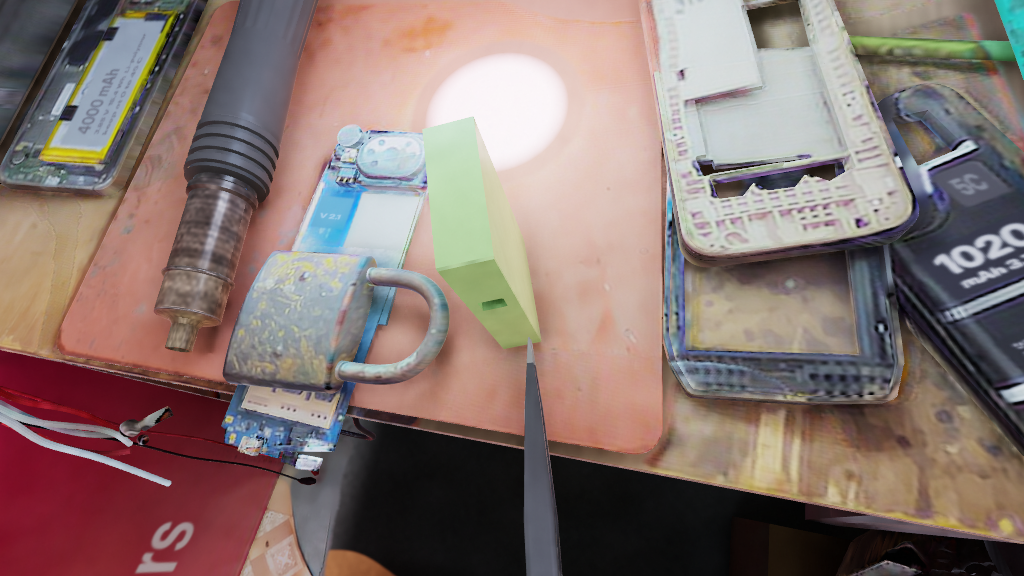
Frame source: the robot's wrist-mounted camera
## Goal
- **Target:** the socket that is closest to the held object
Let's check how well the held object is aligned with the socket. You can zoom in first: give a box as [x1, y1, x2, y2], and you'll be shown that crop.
[400, 220, 600, 420]
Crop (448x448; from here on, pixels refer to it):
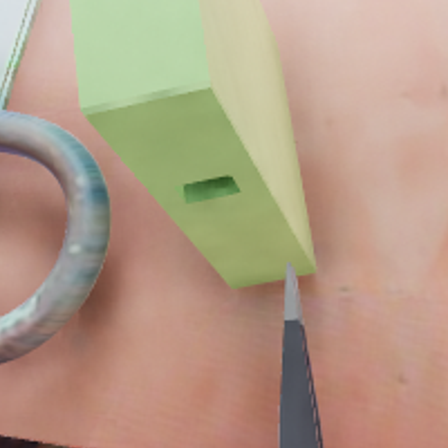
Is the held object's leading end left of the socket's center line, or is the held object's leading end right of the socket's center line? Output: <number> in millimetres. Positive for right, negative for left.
8.5
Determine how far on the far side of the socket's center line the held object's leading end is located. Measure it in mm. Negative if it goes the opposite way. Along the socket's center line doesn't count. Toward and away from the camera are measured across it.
-1.5
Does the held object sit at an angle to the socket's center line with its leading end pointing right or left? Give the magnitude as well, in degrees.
Right, 6°
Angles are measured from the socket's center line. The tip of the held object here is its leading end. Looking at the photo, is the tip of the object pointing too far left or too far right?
It's pointing too far right.
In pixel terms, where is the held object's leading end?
[290, 265]
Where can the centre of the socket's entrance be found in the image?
[208, 189]
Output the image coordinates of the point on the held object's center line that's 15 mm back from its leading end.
[298, 392]
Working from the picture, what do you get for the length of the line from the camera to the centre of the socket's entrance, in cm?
14.6 cm
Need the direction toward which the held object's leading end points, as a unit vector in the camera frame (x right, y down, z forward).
[-0.04, -0.92, 0.40]
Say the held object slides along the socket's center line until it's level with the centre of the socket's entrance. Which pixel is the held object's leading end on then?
[275, 174]
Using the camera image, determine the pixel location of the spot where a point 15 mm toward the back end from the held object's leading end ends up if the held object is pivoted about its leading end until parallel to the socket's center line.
[311, 391]
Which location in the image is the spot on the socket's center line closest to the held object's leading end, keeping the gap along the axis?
[220, 280]
